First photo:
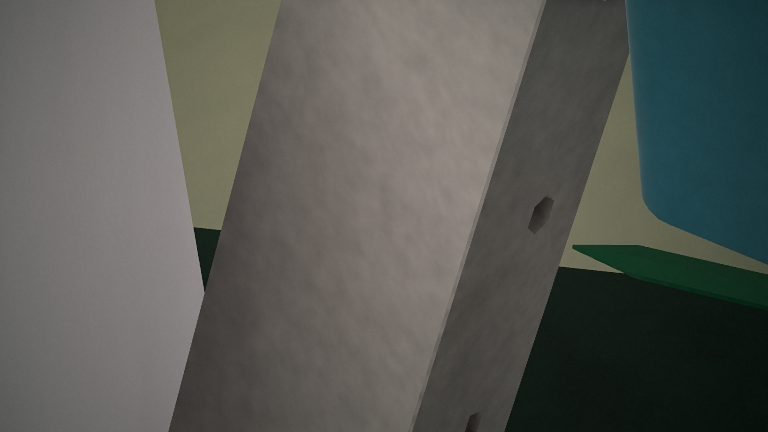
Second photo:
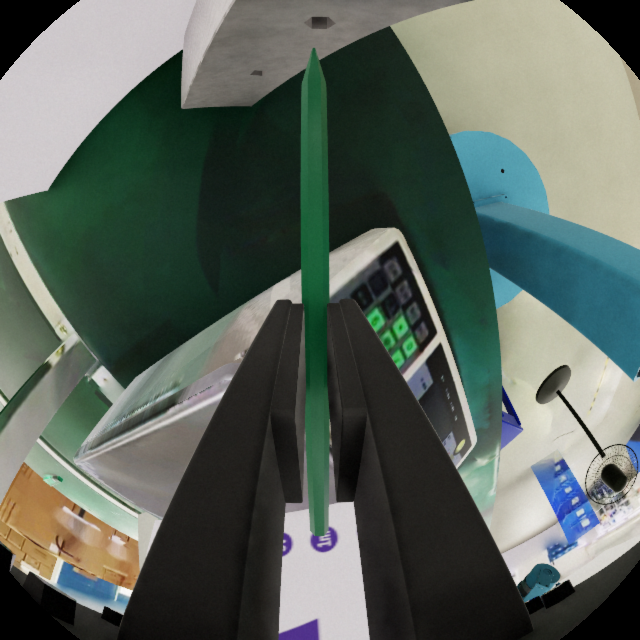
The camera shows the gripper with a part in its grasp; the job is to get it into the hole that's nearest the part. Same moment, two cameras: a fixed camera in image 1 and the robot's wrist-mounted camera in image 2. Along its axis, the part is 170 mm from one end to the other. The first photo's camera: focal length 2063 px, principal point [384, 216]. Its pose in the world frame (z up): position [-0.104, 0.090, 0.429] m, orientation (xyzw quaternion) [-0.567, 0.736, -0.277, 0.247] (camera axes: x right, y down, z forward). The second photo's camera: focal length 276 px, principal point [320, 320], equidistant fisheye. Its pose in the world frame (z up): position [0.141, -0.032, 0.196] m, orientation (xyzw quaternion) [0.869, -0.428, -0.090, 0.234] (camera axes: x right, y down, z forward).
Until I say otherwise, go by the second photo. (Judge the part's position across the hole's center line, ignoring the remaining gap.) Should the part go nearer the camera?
Yes
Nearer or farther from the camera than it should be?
farther
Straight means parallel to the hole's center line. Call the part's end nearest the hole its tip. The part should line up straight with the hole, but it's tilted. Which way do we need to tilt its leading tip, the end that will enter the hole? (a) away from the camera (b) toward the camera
b
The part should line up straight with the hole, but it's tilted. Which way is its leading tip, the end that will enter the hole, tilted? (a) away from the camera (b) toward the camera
a
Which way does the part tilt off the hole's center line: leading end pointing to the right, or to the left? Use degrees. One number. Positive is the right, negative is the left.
0.2
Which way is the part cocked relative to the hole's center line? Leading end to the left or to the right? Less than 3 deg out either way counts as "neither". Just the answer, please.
neither
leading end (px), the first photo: [573, 246]
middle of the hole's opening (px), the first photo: [541, 214]
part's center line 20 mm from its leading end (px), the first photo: [649, 264]
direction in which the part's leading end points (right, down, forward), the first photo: [-0.72, -0.17, 0.67]
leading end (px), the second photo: [313, 48]
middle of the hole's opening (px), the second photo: [319, 23]
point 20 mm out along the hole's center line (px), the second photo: [320, 71]
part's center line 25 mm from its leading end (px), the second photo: [314, 103]
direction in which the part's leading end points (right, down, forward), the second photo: [-0.01, -0.99, -0.17]
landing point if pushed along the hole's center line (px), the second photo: [313, 26]
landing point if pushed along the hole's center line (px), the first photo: [536, 228]
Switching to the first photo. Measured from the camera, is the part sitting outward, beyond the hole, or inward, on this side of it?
Outward
